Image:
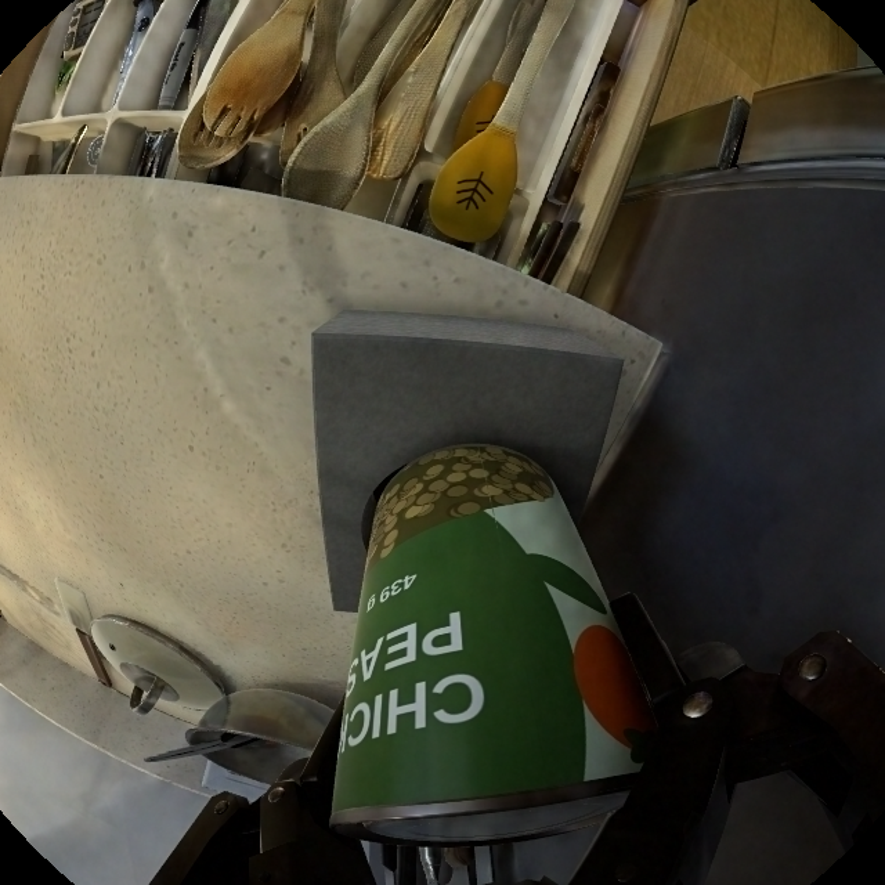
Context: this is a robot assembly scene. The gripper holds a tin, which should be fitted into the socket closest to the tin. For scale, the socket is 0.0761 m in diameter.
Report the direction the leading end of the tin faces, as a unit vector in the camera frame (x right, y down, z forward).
[-0.03, -0.46, 0.89]
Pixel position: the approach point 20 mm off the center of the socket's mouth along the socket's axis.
(458, 568)
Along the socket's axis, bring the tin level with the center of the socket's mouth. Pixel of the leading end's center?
(468, 522)
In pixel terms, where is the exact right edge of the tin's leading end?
(560, 512)
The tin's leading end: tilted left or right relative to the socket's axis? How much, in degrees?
Right, 1°
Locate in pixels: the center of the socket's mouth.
(454, 533)
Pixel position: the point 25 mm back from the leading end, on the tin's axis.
(475, 571)
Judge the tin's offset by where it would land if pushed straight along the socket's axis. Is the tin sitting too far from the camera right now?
No
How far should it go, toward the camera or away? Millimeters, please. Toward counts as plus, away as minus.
-4.9 mm
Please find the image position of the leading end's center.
(469, 526)
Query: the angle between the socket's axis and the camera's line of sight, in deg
40°
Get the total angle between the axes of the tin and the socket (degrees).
1°
